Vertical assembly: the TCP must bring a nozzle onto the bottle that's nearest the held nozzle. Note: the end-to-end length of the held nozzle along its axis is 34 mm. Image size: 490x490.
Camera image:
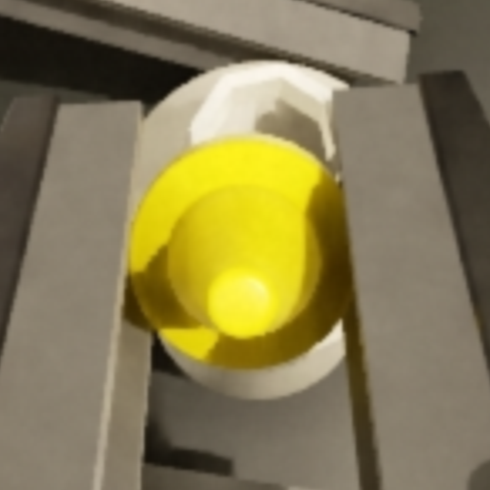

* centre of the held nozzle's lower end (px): (244,239)
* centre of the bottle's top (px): (269,139)
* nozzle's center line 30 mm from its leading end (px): (242,294)
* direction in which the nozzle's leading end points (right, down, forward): [0.12, -0.15, 0.98]
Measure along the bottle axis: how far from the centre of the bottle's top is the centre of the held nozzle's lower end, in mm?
Unclear when looking along the axis: probably 1 to 18 mm. A side view would settle it.
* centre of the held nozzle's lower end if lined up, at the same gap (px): (270,129)
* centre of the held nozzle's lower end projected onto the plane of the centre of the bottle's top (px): (243,247)
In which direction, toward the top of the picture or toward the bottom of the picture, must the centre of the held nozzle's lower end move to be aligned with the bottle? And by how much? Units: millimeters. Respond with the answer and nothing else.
up, 10.4 mm
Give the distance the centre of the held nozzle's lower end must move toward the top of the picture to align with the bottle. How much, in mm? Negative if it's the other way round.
10.4
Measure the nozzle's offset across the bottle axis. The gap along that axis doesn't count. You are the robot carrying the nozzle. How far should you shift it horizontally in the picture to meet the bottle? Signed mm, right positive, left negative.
+2.6 mm
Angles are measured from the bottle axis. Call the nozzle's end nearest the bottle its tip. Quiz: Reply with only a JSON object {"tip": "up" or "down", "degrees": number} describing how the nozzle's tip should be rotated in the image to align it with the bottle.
{"tip": "down", "degrees": 16}
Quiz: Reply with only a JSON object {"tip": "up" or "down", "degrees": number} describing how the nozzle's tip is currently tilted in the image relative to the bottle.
{"tip": "up", "degrees": 16}
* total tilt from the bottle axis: 16 deg
